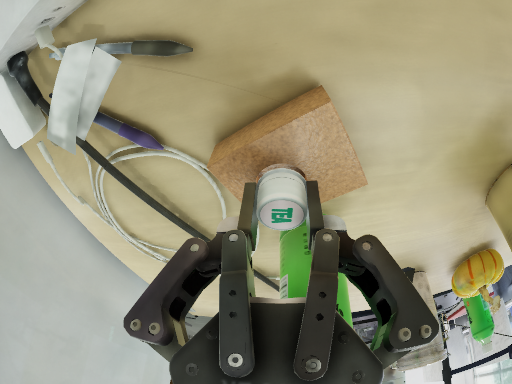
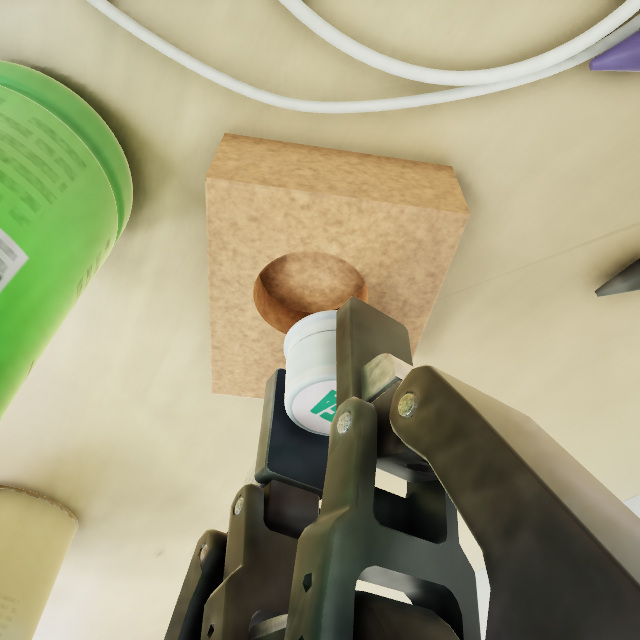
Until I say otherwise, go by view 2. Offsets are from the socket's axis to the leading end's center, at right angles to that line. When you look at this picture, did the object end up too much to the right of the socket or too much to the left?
right
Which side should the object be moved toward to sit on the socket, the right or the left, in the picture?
left
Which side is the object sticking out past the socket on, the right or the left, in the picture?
right
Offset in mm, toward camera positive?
-6.5 mm
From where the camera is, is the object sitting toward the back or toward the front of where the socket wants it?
back
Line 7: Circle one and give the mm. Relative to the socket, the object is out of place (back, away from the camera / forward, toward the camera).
Back, away from the camera, 6.5 mm
